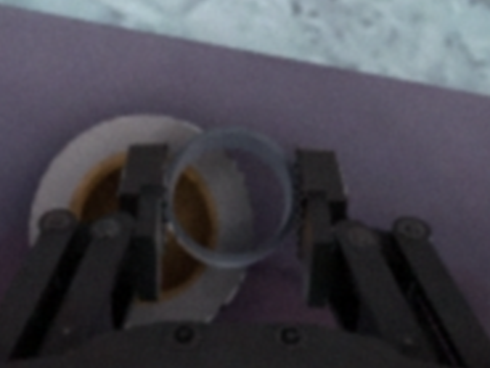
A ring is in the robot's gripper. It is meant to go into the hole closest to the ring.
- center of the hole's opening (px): [141, 224]
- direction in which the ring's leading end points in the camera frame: [0.01, 0.31, 0.95]
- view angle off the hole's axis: 6 deg
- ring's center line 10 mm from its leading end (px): [230, 195]

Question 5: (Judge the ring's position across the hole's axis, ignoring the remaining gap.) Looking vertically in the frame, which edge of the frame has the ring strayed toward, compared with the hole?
The top edge

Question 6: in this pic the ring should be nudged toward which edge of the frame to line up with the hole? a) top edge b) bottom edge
b
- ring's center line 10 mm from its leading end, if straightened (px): [229, 198]
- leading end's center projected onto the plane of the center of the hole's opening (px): [228, 203]

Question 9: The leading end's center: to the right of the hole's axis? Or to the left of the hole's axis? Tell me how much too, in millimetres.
20.5 mm right

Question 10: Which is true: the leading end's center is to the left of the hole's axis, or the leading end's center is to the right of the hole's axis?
right
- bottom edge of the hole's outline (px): [140, 297]

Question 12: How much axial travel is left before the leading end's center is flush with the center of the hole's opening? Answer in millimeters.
Unclear when looking along the axis: probably 0 to 17 mm. A side view would help.
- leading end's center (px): [228, 202]
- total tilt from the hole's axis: 4 deg
